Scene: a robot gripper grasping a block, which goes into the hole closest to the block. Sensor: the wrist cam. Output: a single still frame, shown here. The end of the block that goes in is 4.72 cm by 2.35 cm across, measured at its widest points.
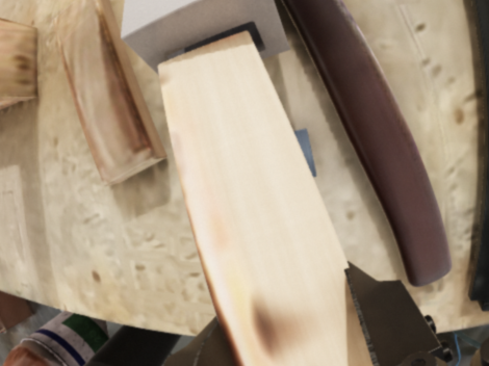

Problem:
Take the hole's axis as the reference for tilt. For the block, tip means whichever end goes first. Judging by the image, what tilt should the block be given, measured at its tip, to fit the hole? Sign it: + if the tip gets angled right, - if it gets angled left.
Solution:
5°
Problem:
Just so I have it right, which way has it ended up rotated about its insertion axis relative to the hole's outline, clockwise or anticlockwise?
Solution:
Clockwise
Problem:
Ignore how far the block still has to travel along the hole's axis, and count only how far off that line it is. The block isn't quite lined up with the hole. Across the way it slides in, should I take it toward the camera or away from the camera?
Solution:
away
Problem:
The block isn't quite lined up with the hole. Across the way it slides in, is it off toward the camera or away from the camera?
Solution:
toward
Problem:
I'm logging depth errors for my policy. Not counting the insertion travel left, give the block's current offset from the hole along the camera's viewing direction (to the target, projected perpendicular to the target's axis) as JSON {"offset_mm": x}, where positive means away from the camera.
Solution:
{"offset_mm": -1.6}
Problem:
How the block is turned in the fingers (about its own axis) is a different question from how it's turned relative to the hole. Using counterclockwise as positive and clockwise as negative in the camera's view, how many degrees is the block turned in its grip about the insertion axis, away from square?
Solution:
-9°
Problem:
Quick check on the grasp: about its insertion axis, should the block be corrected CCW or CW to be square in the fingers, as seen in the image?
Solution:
CCW
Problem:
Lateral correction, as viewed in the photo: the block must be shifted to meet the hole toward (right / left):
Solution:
Right
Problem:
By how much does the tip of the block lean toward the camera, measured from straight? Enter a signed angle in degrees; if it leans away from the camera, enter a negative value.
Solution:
-4°
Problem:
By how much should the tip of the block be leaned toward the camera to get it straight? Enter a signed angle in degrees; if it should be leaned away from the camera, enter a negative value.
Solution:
4°
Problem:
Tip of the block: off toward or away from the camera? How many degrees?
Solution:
Away, 4°
